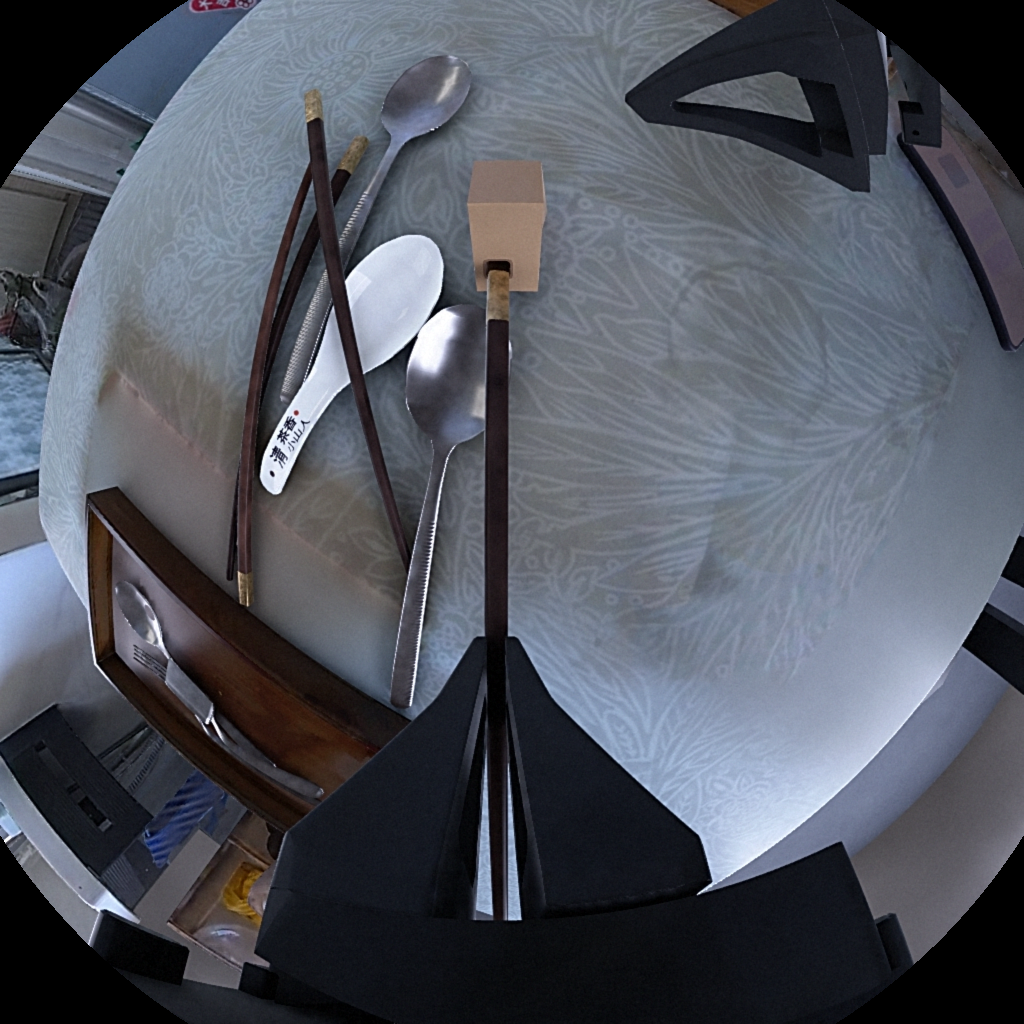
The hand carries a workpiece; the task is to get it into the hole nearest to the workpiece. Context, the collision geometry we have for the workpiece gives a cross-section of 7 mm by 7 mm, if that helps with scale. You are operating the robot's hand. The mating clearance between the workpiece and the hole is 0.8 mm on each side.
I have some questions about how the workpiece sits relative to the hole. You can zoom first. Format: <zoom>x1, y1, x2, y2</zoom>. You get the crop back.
<zoom>440, 250, 550, 360</zoom>
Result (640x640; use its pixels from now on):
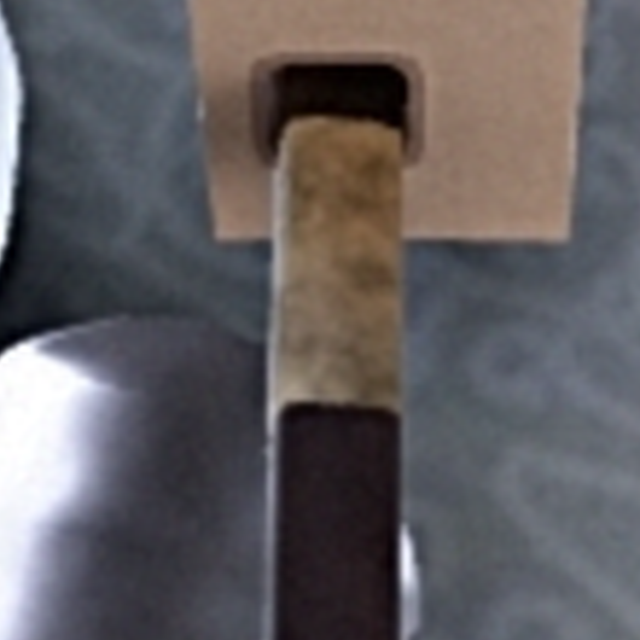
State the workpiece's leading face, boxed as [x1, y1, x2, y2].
[272, 103, 407, 189]
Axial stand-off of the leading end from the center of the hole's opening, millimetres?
3 mm
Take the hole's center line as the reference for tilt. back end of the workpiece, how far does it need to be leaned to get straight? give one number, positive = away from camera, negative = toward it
-3°
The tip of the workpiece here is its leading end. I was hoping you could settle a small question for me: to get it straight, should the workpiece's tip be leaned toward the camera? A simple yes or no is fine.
No
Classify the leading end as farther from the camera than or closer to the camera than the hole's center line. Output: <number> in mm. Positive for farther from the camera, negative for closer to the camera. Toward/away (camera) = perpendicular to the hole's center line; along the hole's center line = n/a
0
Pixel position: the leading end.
(339, 146)
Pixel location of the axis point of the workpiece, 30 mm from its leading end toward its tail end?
(333, 559)
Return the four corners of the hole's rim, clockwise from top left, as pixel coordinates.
(261, 63), (409, 62), (410, 161), (269, 162)
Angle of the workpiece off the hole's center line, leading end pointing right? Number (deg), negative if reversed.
-1
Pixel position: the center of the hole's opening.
(337, 113)
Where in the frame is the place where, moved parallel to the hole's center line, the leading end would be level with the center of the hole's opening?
(340, 116)
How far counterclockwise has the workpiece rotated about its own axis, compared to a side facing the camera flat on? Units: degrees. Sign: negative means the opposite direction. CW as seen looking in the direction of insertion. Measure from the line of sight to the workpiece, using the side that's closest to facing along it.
-7
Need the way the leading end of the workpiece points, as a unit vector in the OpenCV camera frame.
[0.00, -0.99, 0.16]
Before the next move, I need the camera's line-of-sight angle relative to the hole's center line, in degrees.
44°
